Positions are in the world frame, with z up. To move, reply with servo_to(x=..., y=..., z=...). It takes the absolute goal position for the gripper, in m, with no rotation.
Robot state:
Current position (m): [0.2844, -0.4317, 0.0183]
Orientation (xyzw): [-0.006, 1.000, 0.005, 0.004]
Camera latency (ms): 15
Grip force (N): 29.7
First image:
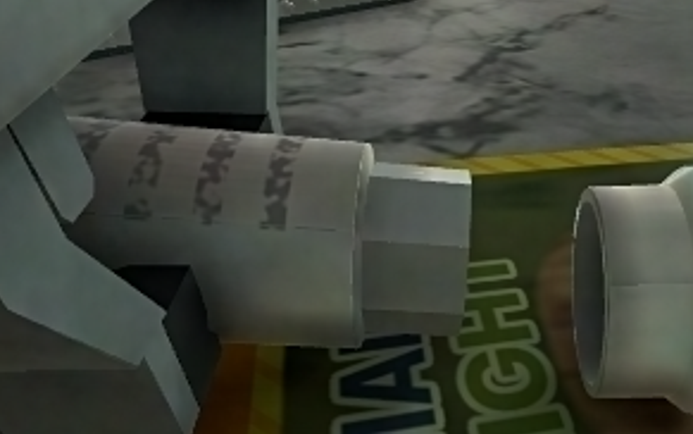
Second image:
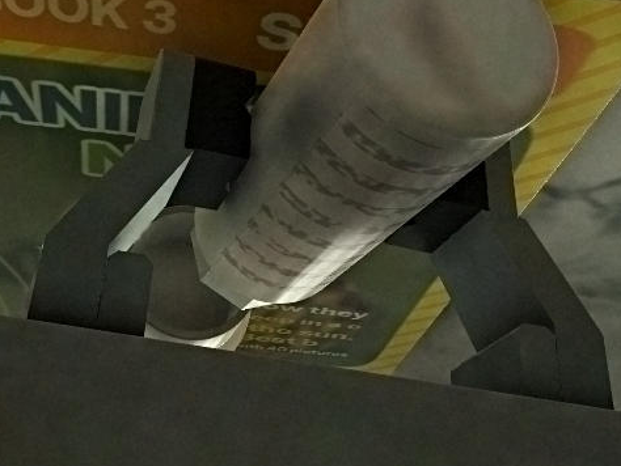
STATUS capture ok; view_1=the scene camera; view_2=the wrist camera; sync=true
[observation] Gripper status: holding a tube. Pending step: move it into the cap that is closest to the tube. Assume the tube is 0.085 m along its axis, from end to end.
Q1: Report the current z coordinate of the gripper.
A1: 0.0183
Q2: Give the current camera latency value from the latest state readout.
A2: 15 ms
